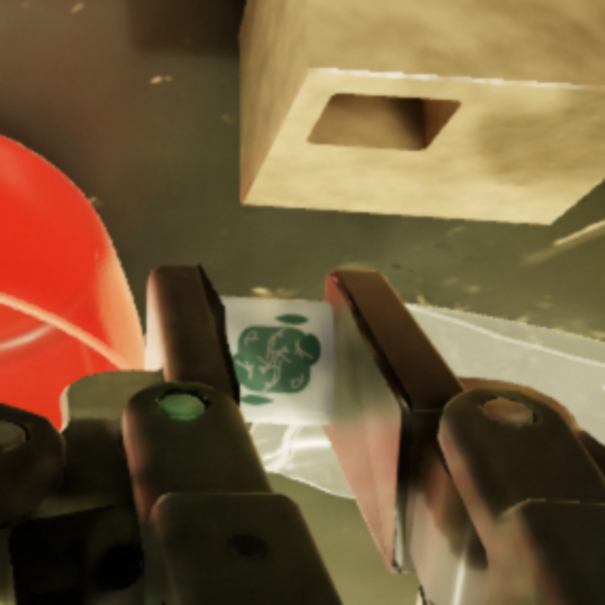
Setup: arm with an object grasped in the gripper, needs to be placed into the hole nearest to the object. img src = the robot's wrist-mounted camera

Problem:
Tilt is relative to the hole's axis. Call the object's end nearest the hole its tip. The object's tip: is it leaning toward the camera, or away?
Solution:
toward
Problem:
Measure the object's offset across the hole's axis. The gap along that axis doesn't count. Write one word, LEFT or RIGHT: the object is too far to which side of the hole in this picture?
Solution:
LEFT
